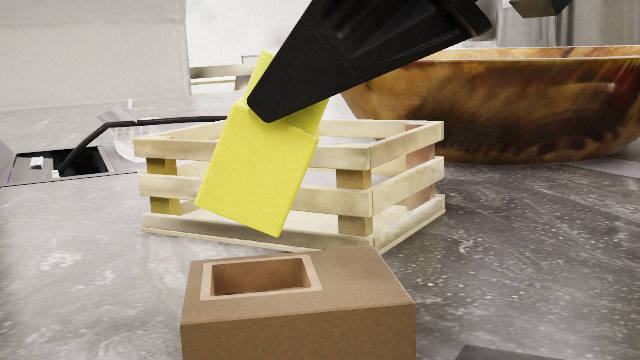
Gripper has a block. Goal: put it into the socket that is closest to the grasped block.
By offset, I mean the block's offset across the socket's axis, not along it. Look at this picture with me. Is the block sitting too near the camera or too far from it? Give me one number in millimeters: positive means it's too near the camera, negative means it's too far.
+2 mm
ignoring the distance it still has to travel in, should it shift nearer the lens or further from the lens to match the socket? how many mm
further from the lens, 2 mm
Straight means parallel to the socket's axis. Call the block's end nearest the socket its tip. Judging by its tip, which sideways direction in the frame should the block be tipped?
Right
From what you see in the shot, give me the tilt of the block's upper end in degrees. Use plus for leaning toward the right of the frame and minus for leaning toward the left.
25°
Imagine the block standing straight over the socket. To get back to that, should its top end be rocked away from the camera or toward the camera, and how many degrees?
Away from the camera, 4 degrees.
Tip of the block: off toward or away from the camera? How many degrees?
Away, 4°
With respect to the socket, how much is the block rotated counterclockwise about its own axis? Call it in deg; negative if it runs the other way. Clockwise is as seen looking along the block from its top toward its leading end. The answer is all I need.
-7
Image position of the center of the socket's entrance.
(259, 275)
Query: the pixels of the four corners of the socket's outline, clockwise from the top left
(212, 264), (301, 257), (312, 287), (209, 296)
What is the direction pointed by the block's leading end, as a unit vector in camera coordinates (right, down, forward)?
[-0.38, 0.90, 0.19]
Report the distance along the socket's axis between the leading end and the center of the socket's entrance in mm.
26 mm
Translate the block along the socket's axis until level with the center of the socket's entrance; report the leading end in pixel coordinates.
(245, 278)
